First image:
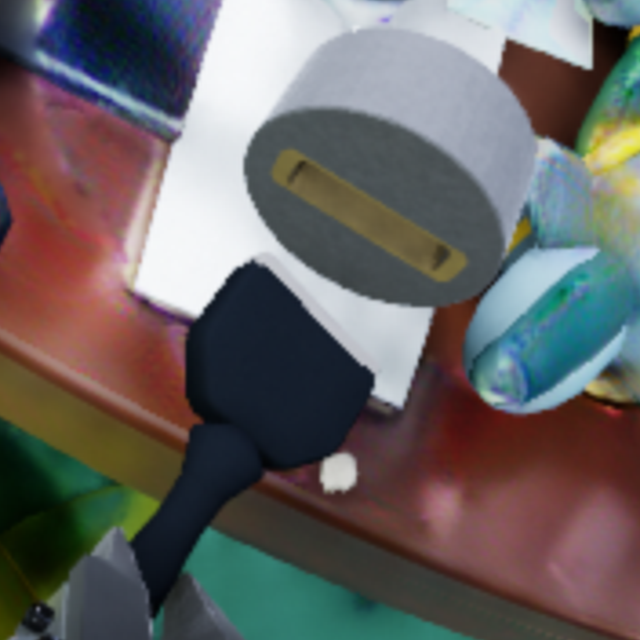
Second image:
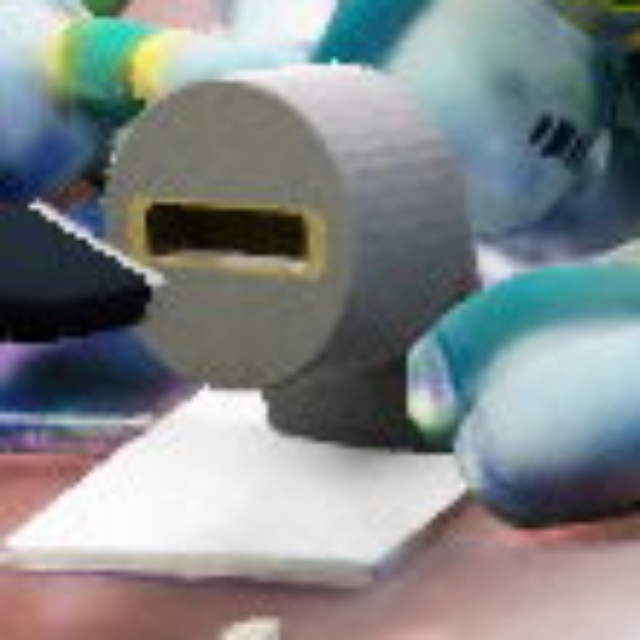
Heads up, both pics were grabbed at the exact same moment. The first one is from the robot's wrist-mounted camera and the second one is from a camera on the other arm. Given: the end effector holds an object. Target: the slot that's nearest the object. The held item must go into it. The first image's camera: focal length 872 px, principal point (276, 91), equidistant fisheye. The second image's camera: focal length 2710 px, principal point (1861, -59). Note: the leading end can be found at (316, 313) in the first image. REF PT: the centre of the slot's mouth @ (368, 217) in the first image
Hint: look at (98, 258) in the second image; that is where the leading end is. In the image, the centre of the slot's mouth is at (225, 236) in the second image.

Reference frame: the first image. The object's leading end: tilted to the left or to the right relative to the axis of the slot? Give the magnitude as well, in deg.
4° right

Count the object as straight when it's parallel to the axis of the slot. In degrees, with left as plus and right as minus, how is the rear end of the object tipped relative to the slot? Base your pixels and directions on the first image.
+4°

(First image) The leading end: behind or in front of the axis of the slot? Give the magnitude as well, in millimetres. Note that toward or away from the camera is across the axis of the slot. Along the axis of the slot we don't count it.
0.1 mm in front

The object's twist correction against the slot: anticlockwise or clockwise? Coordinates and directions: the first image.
The twist correction is anticlockwise.
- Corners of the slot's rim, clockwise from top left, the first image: (300, 157), (454, 252), (431, 274), (284, 183)
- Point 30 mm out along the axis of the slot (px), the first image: (320, 306)
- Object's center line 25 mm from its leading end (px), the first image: (263, 394)
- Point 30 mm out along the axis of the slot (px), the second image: (107, 257)
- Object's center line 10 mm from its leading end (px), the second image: (53, 267)
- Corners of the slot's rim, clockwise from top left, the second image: (145, 201), (307, 214), (307, 271), (146, 258)
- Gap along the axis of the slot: 32.1 mm
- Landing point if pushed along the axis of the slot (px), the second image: (225, 235)
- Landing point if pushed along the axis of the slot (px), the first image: (367, 217)

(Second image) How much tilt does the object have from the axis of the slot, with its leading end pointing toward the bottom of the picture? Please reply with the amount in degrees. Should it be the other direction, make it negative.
0
